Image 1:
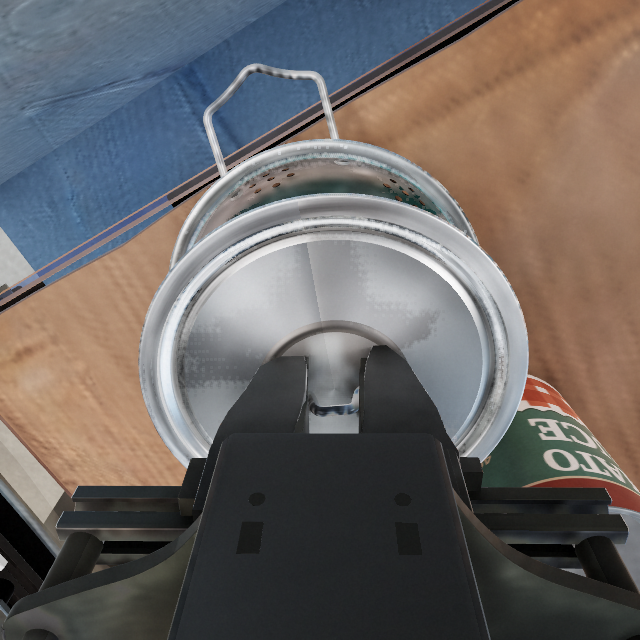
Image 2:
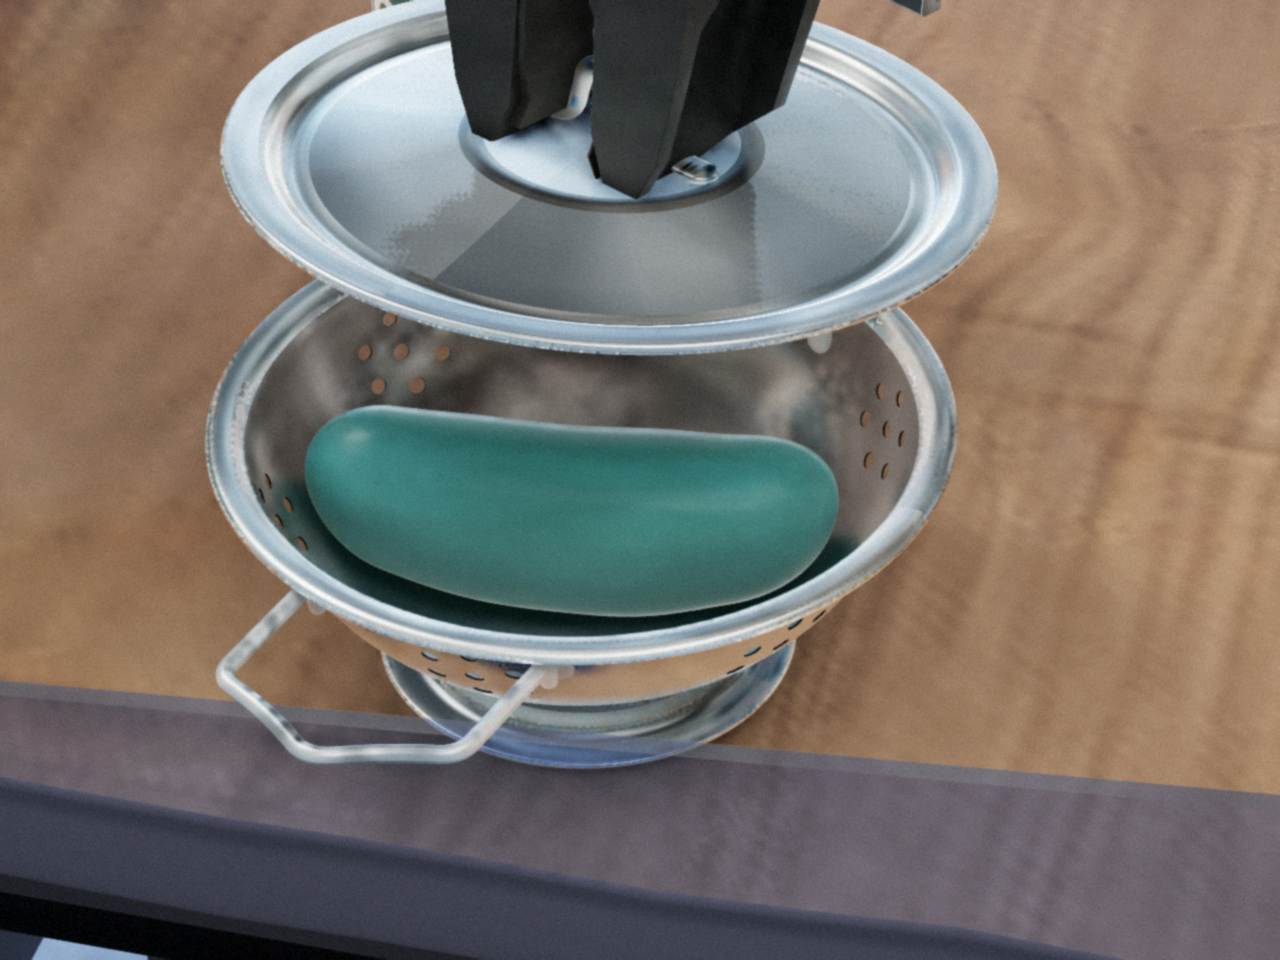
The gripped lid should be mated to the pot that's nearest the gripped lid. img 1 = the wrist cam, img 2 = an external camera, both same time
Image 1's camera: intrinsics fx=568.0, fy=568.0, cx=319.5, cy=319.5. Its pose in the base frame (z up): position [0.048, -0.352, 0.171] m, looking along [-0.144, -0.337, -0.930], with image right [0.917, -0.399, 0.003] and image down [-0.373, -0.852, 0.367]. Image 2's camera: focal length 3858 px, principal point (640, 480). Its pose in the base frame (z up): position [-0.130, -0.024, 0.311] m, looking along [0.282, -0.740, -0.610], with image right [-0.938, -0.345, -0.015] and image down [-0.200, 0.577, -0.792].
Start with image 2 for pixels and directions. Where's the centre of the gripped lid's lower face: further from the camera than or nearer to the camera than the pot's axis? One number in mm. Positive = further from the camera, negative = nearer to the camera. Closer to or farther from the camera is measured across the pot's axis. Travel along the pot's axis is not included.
7
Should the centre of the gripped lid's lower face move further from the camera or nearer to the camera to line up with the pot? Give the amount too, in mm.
Nearer, 7 mm
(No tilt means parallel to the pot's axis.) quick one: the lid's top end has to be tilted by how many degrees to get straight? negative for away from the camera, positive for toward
+5°
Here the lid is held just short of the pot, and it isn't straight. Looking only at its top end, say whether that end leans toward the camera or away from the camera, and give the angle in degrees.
Away from the camera, 5°
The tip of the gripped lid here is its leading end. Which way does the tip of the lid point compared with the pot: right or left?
Left
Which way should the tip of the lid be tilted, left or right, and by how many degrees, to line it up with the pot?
Right, 4 degrees
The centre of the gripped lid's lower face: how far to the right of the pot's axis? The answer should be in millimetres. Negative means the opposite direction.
5
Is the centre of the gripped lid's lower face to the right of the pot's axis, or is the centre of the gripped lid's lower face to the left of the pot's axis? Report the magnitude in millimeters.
Right, 5 mm
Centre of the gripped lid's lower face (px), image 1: (333, 378)
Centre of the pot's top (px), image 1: (326, 306)
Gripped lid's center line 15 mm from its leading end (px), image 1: (336, 413)
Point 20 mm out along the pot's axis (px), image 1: (327, 330)
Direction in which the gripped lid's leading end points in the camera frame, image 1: [-0.02, -0.47, 0.88]
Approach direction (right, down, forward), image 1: [0.00, -0.37, 0.93]
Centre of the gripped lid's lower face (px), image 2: (610, 168)
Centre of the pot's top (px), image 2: (581, 412)
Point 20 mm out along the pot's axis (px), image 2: (578, 290)
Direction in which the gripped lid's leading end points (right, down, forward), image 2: [-0.05, 0.84, 0.53]
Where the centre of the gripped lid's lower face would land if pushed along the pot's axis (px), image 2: (615, 383)
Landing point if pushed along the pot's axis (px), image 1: (331, 329)
